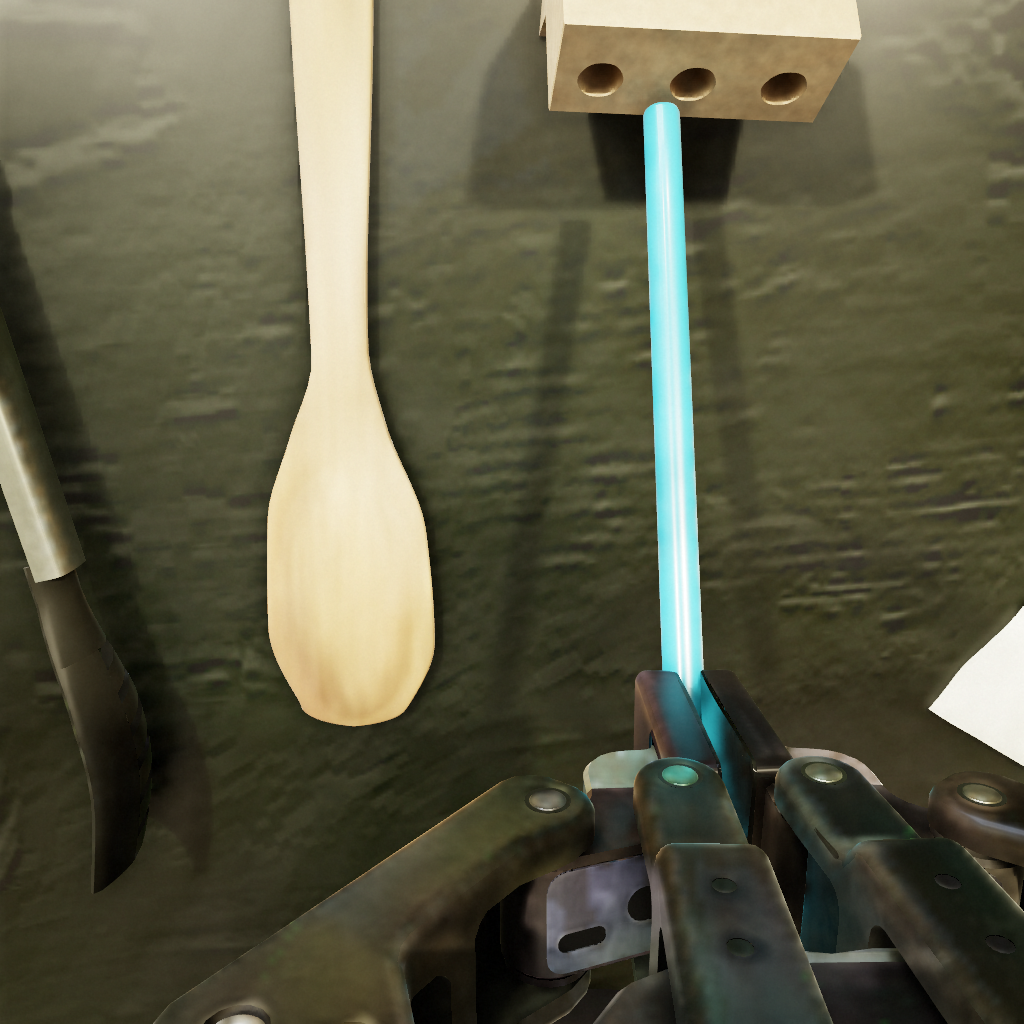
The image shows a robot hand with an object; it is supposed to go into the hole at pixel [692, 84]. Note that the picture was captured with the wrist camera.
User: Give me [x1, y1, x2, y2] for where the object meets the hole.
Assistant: [570, 30, 770, 230]
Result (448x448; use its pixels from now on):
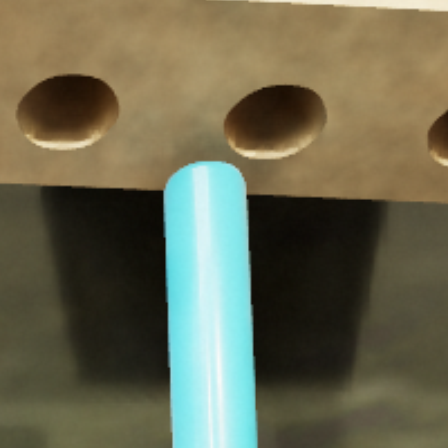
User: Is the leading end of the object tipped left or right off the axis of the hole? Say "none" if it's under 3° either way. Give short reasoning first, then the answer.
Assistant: Leading end at [204, 180]
20 mm back along its center line: [212, 385]
If it were straight, that would be at [218, 371]
The difference has a component of 7.8 px left
At about 11.64 px/mm, that's 7.8 / 11.64 = 0.7 mm
Its rear end leans asin(0.7 / 20) = 2° that way, so its leading end points right
So: none
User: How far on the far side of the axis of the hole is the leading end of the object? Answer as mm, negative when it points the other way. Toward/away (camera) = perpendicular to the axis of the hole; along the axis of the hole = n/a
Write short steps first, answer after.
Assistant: Leading end at [204, 180], hole at [275, 122]
Gap along the axis ≈ 2.2 mm
Pushed straight in, it lands at [203, 159]
Its miss has a component of 24.1 px away from the camera
Scale that way ≈ 7.85 px/mm
Offset = 24.1 / 7.85 = 3.1 mm
So: 3.1
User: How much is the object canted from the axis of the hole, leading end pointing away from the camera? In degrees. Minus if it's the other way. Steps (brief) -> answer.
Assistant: Leading end at [204, 180]
20 mm back along its center line: [212, 385]
If it were straight, that would be at [218, 371]
The difference has a component of 13.7 px away from the camera
At about 6.78 px/mm, that's 13.7 / 6.78 = 2.0 mm
Its rear end leans asin(2.0 / 20) = 6° that way, so its leading end points towards the camera
So: -6
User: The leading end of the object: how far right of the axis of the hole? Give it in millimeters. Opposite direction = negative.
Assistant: -6.5
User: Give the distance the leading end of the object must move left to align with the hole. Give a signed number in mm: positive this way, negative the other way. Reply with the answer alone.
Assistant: -6.5
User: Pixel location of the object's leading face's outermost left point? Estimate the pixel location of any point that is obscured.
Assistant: [163, 185]
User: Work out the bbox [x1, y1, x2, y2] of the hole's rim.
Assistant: [223, 84, 326, 158]
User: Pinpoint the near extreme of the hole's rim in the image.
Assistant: [272, 85]
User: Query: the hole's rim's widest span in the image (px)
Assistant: 104 px
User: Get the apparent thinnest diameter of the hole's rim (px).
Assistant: 71 px
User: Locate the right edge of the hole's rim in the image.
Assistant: [327, 113]
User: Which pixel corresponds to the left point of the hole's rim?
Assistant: [222, 131]
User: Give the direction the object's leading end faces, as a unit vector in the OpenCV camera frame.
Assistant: [-0.01, -0.98, 0.18]
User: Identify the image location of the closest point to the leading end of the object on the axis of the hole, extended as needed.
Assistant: [276, 143]
